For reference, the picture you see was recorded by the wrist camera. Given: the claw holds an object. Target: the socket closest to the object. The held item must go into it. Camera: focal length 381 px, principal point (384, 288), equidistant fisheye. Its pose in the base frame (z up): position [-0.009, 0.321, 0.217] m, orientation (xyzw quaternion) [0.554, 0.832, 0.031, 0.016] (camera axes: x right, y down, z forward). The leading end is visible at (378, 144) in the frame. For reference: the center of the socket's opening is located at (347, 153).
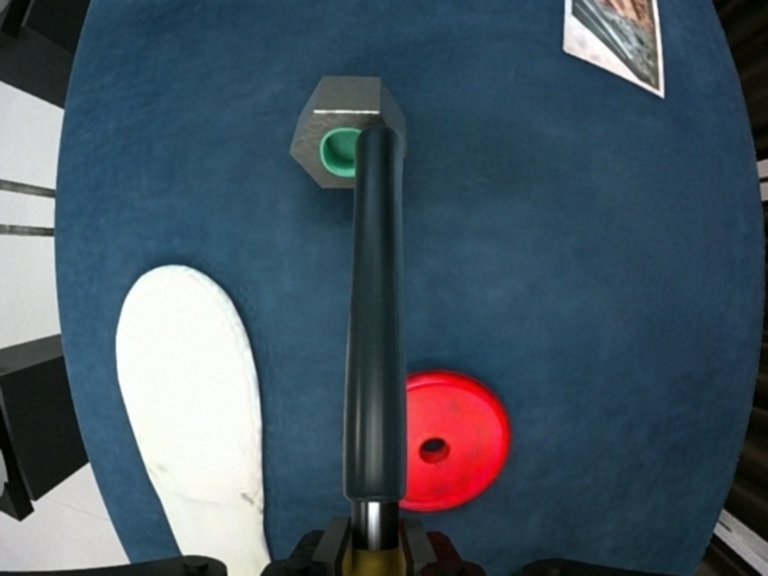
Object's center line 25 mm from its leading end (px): (378, 187)
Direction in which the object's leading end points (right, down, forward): [0.00, -0.89, 0.46]
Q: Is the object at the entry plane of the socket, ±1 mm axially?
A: No
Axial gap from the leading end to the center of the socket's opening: 4.3 mm
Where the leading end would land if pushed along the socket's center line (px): (379, 137)
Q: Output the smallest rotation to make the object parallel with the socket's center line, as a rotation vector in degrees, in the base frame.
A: [1, -1, 0]
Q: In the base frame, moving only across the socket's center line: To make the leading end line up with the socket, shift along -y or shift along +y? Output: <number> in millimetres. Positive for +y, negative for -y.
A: -11.1
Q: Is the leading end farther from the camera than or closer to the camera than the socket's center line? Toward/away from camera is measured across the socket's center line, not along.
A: Closer
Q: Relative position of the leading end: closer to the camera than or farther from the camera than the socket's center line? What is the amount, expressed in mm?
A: 10.1 mm closer
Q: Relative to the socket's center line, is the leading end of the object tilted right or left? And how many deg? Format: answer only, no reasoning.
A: 0°
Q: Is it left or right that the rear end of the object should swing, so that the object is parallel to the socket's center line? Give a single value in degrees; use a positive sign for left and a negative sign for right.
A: 0
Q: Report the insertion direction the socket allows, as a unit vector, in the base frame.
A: [-0.77, -0.31, -0.55]
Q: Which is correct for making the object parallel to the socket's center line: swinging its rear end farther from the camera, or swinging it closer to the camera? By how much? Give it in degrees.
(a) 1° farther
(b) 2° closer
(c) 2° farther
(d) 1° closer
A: b
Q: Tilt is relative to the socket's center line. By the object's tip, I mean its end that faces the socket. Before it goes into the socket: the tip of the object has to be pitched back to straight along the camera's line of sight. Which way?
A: Away from the lens
